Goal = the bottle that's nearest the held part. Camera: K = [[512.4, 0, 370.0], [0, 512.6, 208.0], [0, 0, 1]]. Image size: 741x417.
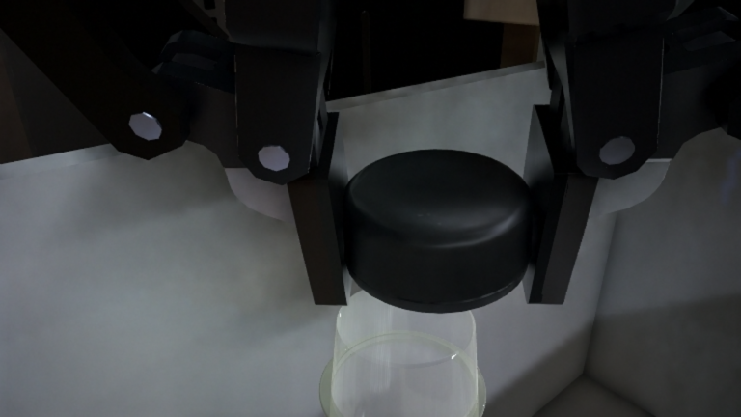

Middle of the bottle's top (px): (405, 317)
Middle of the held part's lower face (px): (434, 250)
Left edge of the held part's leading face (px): (345, 249)
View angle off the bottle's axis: 52°
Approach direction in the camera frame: [0.01, 0.90, 0.43]
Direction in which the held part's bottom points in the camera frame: [0.07, 0.84, 0.54]

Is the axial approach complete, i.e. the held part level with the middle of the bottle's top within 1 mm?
No
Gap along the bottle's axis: 0.0141 m
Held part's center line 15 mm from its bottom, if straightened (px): (437, 187)
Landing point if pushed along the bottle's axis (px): (432, 303)

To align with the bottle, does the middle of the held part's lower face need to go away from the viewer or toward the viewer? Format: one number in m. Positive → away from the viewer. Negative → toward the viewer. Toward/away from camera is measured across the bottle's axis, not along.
-0.0056

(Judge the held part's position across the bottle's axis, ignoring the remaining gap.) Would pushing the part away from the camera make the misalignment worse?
Yes

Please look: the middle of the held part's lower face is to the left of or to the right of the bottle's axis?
Right

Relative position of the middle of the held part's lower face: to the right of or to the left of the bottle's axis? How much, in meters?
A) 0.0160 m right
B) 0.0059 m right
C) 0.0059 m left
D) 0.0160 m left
B

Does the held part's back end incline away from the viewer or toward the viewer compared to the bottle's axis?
Toward

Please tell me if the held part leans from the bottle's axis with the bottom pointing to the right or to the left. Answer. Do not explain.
Right
